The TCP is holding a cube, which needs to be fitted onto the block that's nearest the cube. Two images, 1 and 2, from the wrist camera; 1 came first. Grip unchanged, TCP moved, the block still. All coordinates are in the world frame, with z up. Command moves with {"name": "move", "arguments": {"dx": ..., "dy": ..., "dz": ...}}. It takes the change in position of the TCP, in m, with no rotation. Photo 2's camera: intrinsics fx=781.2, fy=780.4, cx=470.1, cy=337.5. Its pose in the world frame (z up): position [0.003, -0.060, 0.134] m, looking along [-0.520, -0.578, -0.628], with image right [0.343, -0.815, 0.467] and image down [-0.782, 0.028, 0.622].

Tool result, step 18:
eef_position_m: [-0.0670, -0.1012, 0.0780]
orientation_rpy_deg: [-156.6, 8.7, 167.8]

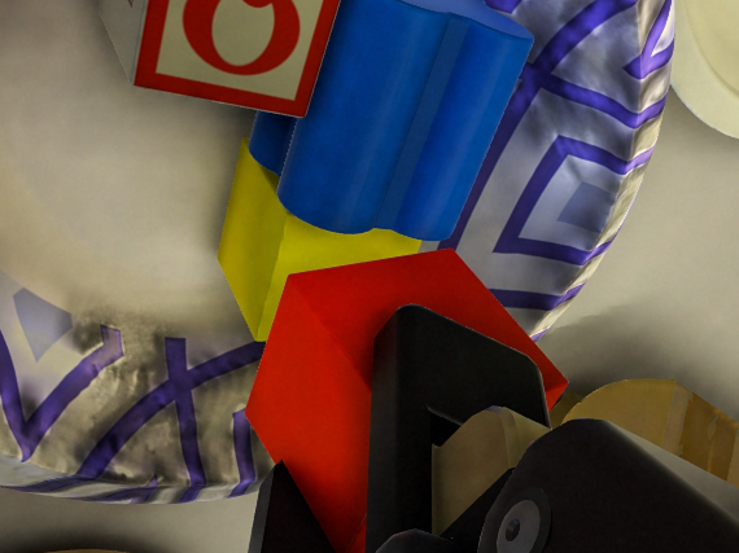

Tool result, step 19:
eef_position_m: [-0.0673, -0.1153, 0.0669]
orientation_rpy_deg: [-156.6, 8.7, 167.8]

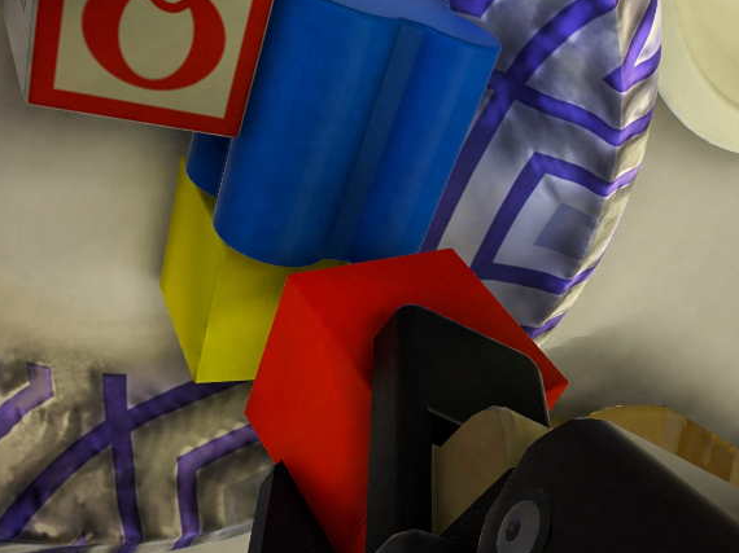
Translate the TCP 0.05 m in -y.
{"name": "move", "arguments": {"dx": 0.0000, "dy": -0.0500, "dz": 0.0000}}
